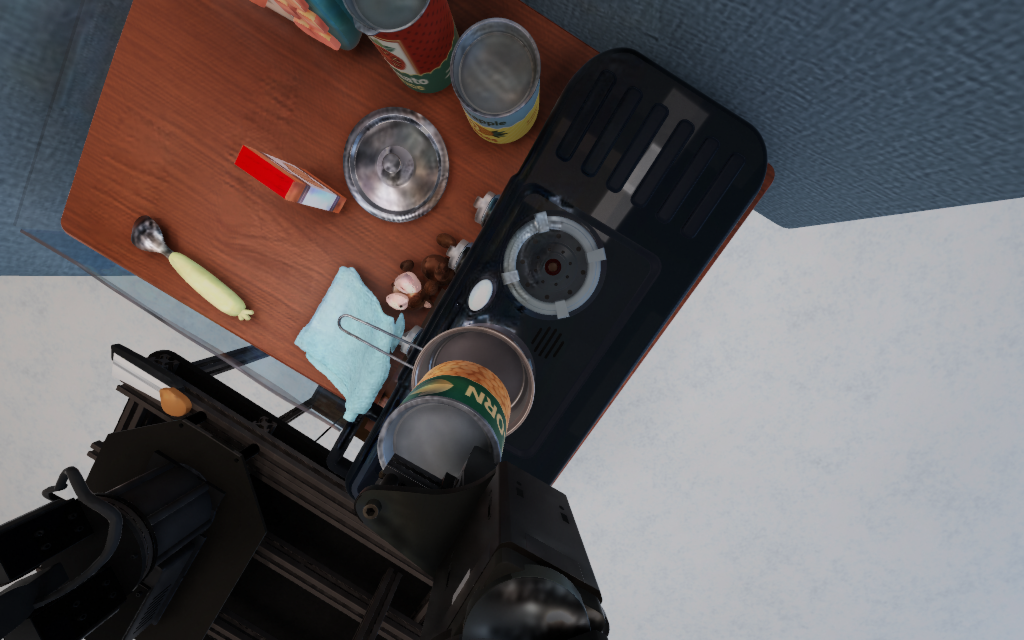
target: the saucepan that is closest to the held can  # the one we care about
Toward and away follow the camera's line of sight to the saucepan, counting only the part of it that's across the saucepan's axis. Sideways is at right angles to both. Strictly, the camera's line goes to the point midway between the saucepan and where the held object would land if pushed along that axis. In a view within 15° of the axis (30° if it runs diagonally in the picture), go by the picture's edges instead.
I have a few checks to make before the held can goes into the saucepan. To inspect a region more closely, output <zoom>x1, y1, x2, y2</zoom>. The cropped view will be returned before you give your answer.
<zoom>360, 280, 580, 500</zoom>
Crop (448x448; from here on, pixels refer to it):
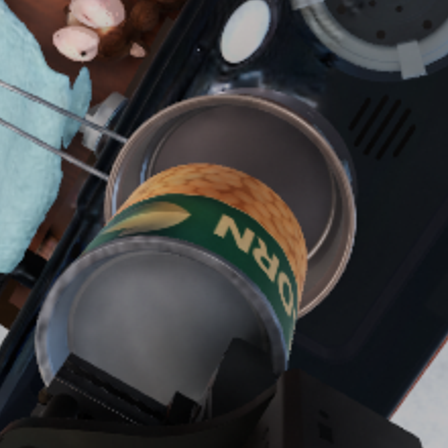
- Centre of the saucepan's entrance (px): (228, 219)
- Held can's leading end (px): (209, 254)
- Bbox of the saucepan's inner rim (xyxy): [112, 104, 346, 328]
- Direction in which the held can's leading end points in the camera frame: [0.10, -0.24, 0.97]
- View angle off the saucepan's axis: 23°
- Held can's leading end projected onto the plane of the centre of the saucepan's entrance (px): (227, 219)
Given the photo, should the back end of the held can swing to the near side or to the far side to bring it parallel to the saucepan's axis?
Near side
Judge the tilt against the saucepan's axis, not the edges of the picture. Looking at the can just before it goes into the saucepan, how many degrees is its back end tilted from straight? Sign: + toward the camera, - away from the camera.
-5°
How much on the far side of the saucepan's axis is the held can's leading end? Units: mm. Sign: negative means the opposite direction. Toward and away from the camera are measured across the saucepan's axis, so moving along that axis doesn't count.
0.3
